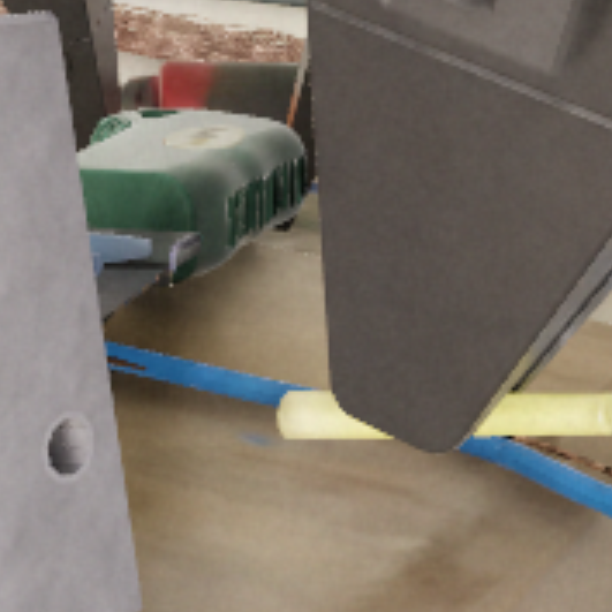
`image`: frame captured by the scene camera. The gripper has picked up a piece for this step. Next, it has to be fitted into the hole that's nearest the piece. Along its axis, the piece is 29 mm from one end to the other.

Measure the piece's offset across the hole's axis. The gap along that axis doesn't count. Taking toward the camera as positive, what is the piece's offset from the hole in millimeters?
-6 mm

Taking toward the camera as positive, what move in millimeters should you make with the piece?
6 mm

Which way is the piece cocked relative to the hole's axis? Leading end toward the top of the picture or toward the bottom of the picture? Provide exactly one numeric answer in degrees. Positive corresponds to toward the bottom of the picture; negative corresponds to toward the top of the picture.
+1
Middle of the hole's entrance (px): (68, 447)
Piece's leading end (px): (290, 414)
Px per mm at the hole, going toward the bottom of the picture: 12.2
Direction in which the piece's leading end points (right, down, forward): [-0.95, 0.03, 0.31]
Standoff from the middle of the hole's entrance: 17 mm
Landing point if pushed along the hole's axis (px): (118, 411)
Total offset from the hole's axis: 7 mm
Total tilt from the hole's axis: 1°
